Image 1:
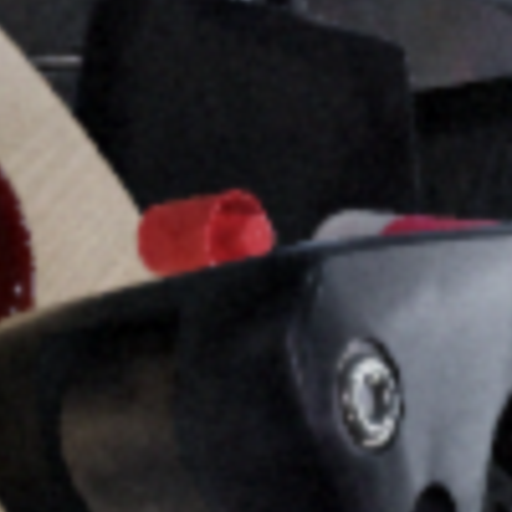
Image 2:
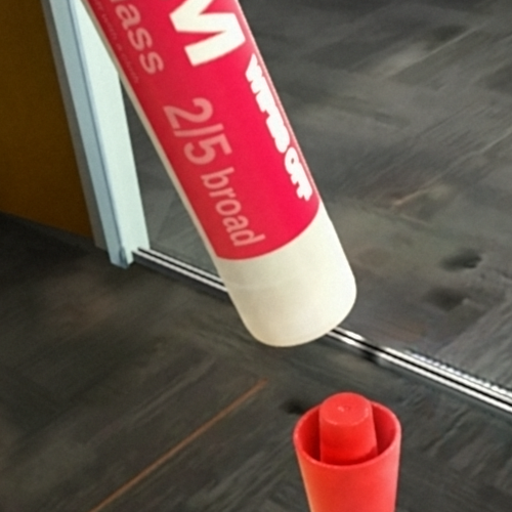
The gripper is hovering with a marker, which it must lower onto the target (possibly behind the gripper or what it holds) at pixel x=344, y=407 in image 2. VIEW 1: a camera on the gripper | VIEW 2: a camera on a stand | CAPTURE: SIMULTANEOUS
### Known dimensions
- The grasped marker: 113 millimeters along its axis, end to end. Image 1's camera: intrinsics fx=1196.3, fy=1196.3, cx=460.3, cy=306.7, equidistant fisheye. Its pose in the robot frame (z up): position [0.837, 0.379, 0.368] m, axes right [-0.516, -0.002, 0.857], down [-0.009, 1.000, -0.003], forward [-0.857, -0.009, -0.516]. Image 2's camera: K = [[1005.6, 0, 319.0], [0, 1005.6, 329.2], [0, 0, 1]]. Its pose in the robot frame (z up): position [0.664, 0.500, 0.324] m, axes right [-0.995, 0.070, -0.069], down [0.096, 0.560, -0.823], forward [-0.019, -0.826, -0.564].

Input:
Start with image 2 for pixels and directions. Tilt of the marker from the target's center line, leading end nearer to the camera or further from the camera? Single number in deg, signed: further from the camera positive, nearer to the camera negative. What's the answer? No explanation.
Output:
7
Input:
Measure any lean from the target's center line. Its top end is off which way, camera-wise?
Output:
Toward the camera.
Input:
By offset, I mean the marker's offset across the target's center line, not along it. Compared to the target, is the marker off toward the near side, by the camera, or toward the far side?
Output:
Toward the near side, 6 mm.
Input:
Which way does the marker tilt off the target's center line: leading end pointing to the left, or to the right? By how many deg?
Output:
15 degrees right
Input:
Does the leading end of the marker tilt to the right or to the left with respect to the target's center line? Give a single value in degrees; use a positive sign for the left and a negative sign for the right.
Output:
-15
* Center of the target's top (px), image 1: (259, 237)
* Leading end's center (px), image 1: (345, 261)
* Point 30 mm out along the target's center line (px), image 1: (384, 231)
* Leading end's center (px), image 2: (301, 306)
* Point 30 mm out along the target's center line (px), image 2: (334, 259)
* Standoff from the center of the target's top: 26 mm
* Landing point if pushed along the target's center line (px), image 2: (313, 432)
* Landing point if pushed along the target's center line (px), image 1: (240, 264)
